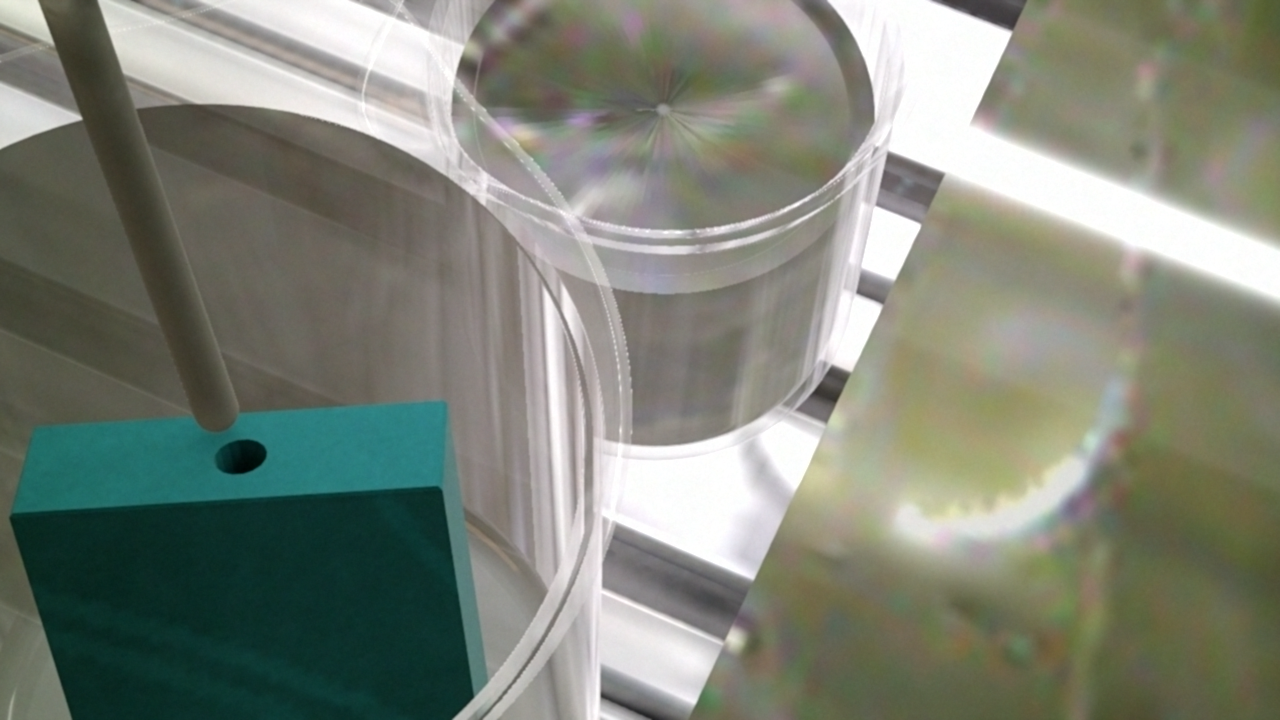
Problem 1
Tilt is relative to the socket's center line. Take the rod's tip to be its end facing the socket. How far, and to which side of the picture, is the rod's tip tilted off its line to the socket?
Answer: 4° to the right

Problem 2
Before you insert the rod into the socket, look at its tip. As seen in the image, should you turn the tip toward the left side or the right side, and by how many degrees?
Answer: The left side, 4 degrees

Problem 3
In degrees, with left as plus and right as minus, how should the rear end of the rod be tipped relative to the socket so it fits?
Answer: -4°

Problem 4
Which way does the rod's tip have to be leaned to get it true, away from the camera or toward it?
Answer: Toward

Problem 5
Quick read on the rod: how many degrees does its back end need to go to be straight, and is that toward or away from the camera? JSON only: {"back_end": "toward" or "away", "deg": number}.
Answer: {"back_end": "away", "deg": 12}

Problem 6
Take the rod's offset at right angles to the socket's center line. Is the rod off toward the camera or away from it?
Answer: away

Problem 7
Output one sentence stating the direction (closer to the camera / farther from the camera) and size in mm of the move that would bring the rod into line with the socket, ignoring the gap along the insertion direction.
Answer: Move it 5.3 mm closer to the camera.

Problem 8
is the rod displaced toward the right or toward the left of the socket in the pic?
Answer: toward the left

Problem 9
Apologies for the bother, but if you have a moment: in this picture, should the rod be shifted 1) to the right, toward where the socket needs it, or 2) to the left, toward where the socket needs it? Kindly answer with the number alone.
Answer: 1
